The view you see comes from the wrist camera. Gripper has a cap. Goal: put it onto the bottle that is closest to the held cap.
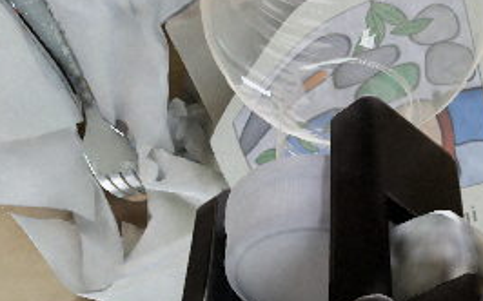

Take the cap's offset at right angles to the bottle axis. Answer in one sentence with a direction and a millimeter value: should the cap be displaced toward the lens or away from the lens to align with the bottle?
It should be displaced 3 mm away from the lens.
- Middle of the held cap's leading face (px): (315, 214)
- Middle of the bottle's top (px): (344, 121)
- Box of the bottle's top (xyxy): [269, 63, 421, 173]
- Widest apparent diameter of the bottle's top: 153 px
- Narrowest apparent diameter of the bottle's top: 110 px
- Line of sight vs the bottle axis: 44 deg
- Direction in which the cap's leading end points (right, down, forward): [0.08, -0.66, 0.75]
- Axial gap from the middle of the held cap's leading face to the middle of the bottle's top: 24 mm
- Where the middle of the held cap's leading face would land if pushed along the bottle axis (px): (320, 109)
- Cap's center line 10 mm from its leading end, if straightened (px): (313, 266)
